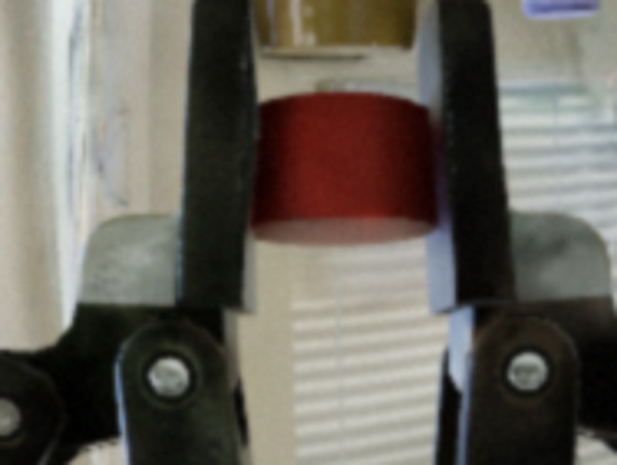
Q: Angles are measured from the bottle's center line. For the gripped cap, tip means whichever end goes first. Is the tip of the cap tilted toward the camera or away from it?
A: away

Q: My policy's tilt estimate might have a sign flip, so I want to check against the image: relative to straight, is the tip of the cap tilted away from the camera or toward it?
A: The tip is tilted away from the camera.

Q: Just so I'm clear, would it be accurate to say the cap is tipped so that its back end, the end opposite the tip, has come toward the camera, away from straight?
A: Yes
